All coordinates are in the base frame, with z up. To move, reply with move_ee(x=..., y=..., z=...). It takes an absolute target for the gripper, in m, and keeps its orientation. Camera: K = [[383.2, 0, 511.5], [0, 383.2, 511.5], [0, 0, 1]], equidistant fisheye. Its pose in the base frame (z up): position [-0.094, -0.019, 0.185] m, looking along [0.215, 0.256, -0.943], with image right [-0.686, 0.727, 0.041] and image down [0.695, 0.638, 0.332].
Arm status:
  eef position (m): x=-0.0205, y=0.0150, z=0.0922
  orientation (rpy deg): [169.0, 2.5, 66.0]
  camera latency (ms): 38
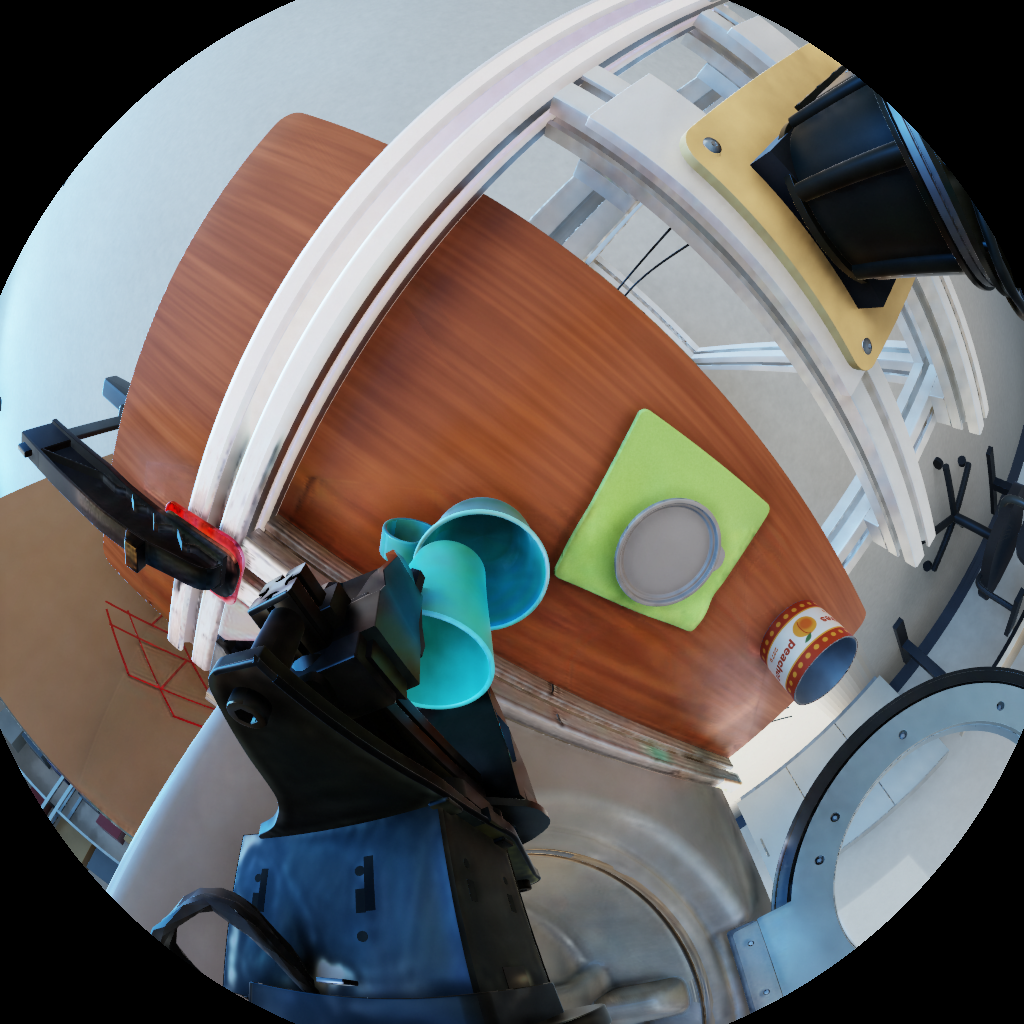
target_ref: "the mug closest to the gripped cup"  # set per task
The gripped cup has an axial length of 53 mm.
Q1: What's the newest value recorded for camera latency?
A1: 38 ms
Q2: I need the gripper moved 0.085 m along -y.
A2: move_ee(x=-0.0205, y=-0.0700, z=0.0922)
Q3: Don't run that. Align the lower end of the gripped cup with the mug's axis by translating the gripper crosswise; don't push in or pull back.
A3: move_ee(x=-0.0261, y=0.0271, z=0.0922)
